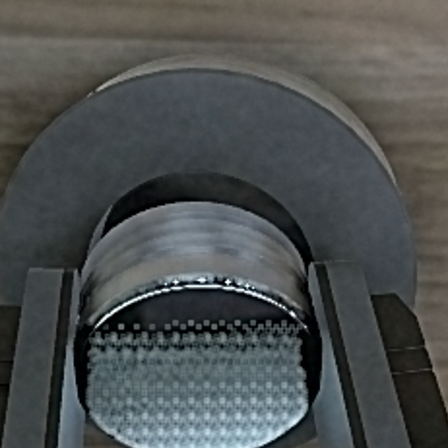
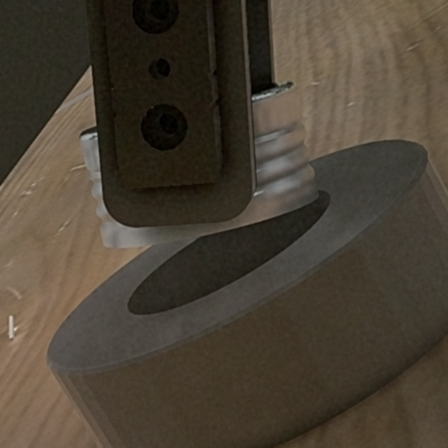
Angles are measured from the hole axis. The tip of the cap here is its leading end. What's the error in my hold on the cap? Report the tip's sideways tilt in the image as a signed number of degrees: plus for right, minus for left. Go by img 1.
-13°
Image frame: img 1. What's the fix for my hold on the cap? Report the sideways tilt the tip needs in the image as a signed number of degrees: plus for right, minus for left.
13°
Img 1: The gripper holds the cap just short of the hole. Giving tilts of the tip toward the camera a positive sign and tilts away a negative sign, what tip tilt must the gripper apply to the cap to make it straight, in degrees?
-13°
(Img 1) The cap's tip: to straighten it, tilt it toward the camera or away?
Away, by 13°.
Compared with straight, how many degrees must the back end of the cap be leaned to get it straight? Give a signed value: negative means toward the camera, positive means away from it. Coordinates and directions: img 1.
-13°
